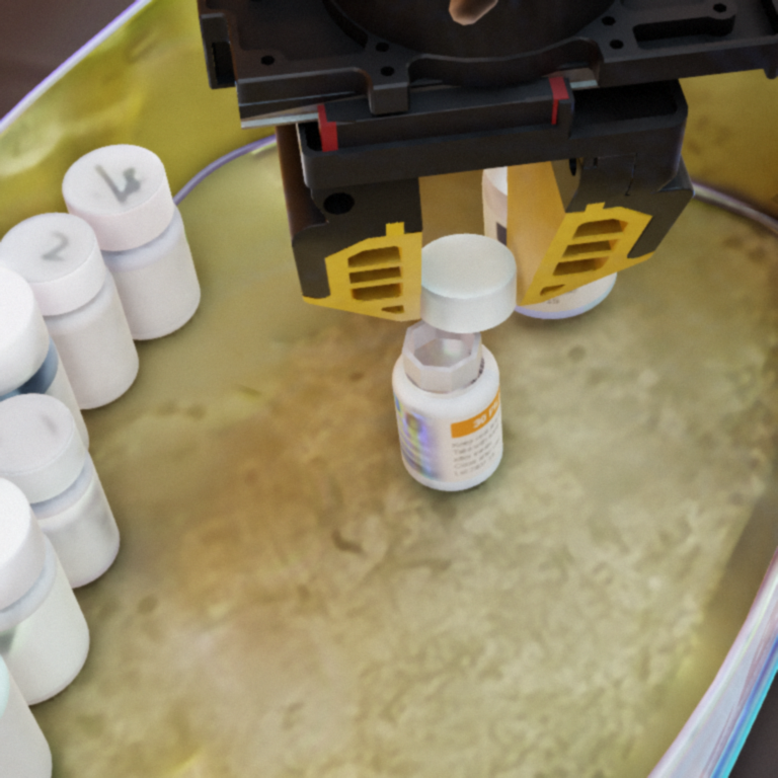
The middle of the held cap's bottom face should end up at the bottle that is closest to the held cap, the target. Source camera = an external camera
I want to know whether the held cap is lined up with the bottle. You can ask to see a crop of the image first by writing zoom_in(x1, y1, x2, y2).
zoom_in(350, 190, 580, 420)
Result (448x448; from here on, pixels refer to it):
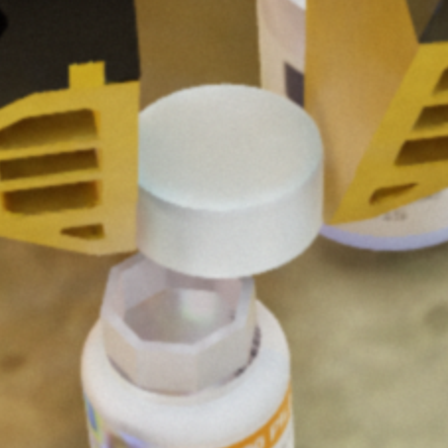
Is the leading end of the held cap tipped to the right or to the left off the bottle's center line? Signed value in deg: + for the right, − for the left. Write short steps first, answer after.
Leading end at [223, 215]
10 mm back along its center line: [221, 150]
If it were straight, that would be at [219, 157]
The difference has a component of 3.3 px to the right
At about 8.5 px/mm, that's 3.3 / 8.5 = 0.4 mm
Its rear end leans asin(0.4 / 10) = 2° that way, so its leading end points to the left
=> -2
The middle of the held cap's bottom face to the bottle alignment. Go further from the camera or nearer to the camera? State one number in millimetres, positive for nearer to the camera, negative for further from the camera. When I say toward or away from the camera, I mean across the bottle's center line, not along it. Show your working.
Leading end at [223, 215], bottle at [178, 296]
Gap along the axis ≈ 5.1 mm
Pushed straight on, it lands at [225, 244]
Its miss has a component of 48.6 px further from the camera
Scale that way ≈ 6.13 px/mm
Offset = 48.6 / 6.13 = 7.9 mm
=> 7.9
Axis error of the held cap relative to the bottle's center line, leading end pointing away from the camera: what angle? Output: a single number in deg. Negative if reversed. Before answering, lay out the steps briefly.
Leading end at [223, 215]
10 mm back along its center line: [221, 150]
If it were straight, that would be at [219, 157]
The difference has a component of 7.3 px further from the camera
At about 6.08 px/mm, that's 7.3 / 6.08 = 1.2 mm
Its rear end leans asin(1.2 / 10) = 7° that way, so its leading end points nearer to the camera
=> -7
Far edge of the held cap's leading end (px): [217, 153]
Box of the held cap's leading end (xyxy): [123, 152, 323, 281]
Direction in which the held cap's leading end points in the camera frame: [0.05, 0.73, 0.68]
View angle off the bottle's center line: 42°
